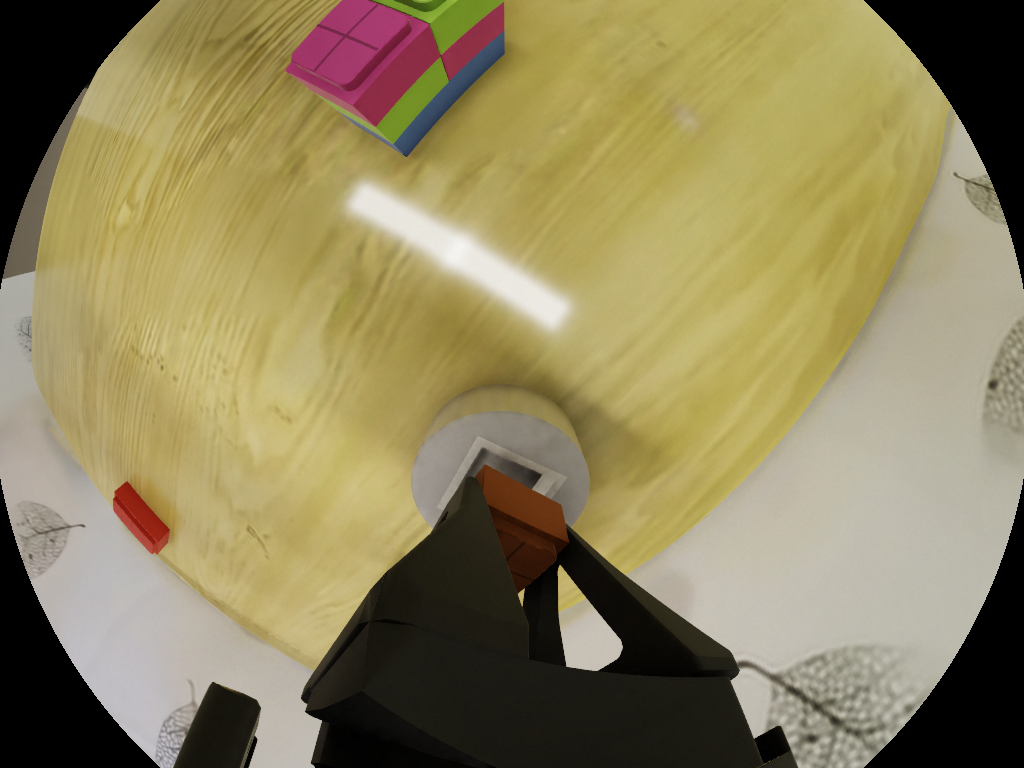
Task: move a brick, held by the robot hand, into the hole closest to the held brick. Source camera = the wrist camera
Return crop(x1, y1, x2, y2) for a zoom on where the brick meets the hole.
crop(420, 340, 630, 550)
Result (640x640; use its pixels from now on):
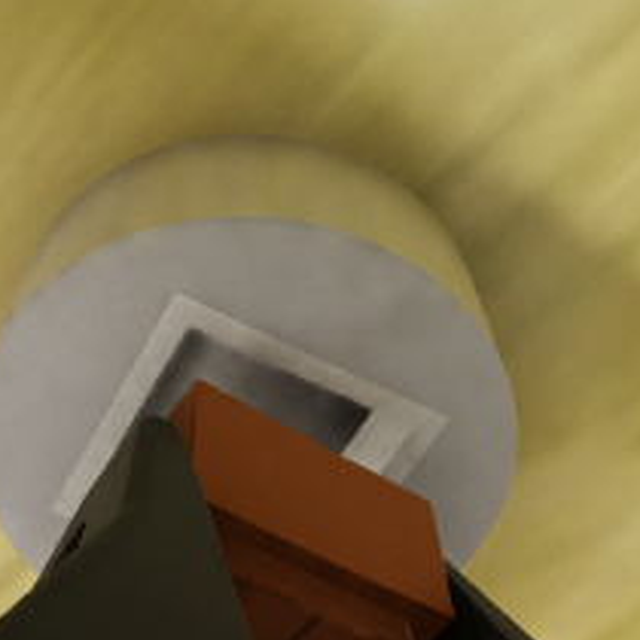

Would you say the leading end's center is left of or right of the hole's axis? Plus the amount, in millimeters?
0 mm

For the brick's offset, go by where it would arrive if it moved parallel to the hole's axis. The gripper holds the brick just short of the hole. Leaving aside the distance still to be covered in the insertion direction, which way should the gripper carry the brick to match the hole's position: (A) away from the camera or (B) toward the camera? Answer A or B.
A

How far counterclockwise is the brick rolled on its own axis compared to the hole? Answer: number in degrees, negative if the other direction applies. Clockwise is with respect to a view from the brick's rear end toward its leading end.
-5.7

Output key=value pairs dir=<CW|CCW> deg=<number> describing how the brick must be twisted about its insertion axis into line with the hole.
dir=CCW deg=5.7

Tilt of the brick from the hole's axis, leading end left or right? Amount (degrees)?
0.7° left

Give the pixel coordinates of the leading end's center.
[240, 535]

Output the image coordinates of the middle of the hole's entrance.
[244, 469]

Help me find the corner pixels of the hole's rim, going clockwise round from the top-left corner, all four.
[188, 325], [414, 427], [291, 589], [82, 504]

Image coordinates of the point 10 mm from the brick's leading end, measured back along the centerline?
[240, 594]

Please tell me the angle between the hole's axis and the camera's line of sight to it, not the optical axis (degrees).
37.1

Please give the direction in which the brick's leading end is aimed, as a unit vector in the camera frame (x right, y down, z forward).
[-0.03, -0.34, 0.94]

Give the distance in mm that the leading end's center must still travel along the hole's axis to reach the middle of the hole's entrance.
19 mm

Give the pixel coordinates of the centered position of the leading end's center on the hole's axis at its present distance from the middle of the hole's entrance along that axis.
[242, 562]

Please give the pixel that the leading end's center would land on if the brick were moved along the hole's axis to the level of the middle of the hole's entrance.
[243, 442]

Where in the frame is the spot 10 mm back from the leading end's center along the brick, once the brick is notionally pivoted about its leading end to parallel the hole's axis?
[239, 593]
